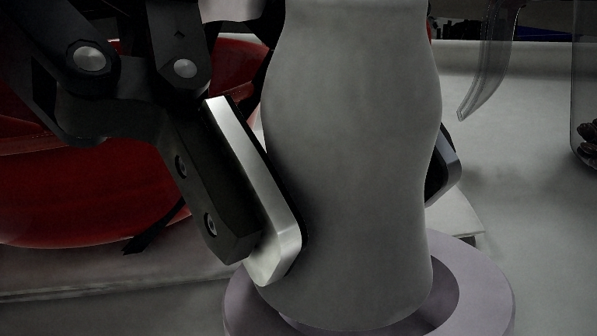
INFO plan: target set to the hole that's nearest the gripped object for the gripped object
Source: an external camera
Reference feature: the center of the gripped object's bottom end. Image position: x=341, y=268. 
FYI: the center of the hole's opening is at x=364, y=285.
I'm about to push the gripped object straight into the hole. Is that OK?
Not yet. Swing the gripped object's upper end 5° left and 5° to the far side, pivoting on its leading end. Shift the gripped object 0.006 m right and 0.002 m to the near side. Then push it straight in.

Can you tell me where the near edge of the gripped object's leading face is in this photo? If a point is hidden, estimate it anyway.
x=341, y=332

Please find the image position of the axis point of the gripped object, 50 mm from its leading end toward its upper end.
x=351, y=77

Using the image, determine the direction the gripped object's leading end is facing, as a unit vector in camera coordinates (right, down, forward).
[-0.01, 0.88, 0.47]

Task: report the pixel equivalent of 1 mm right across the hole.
4.0

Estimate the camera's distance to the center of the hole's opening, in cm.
15.0 cm

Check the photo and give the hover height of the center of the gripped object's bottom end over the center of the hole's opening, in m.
0.004 m

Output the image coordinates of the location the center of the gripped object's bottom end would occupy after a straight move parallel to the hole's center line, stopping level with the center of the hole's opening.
x=341, y=282

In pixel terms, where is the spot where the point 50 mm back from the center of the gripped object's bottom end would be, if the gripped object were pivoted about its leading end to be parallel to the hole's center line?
x=330, y=71
